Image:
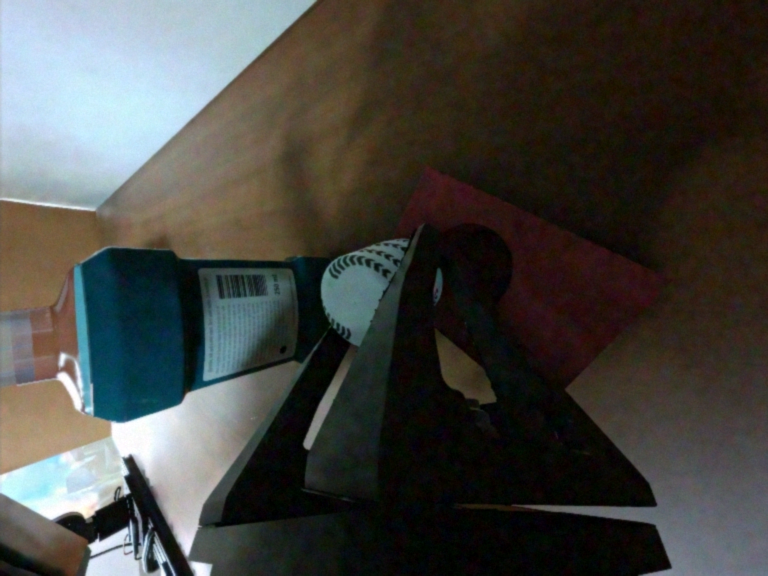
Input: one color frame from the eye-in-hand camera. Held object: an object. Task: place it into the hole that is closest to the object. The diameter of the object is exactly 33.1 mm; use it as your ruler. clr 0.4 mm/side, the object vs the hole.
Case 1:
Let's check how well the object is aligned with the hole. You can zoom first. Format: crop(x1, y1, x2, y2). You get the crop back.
crop(250, 80, 550, 380)
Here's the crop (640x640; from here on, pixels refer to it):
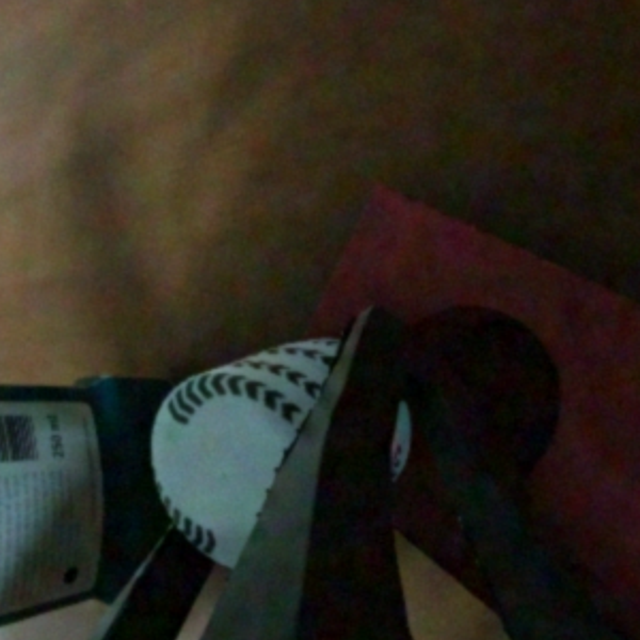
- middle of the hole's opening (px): [457, 402]
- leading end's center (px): [332, 422]
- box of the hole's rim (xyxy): [374, 306, 560, 496]
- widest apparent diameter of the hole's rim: 192 px
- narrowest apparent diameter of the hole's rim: 185 px
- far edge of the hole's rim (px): [374, 405]
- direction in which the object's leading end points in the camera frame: [0.54, -0.27, 0.80]
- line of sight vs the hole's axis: 22°
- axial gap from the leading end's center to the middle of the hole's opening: 7.0 mm
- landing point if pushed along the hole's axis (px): [351, 421]
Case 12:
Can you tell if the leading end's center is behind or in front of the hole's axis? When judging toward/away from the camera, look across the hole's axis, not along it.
behind
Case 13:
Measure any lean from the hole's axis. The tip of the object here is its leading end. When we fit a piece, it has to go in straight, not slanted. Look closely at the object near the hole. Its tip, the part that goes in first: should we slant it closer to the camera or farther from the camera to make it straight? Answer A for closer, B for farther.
A
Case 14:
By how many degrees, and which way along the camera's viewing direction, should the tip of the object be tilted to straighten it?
4° toward the camera
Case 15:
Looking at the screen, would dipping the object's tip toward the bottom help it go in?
Yes
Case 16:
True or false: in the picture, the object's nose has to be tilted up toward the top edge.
False
